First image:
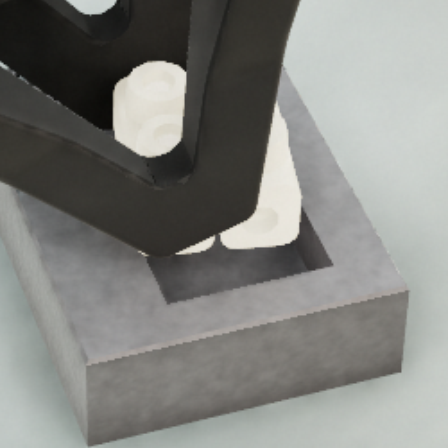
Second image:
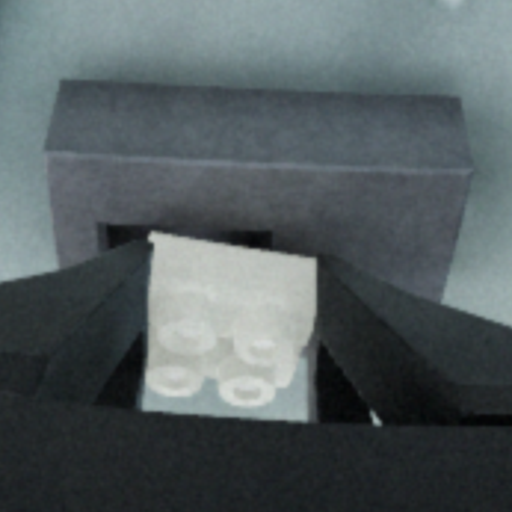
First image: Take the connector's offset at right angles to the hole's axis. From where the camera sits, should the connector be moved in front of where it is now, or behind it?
in front

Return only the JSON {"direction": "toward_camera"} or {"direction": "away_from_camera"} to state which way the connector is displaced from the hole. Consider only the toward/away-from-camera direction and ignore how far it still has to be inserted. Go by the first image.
{"direction": "away_from_camera"}

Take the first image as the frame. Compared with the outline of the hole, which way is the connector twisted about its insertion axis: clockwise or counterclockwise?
It's twisted clockwise.

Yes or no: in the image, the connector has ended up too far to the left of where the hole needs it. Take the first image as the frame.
Yes
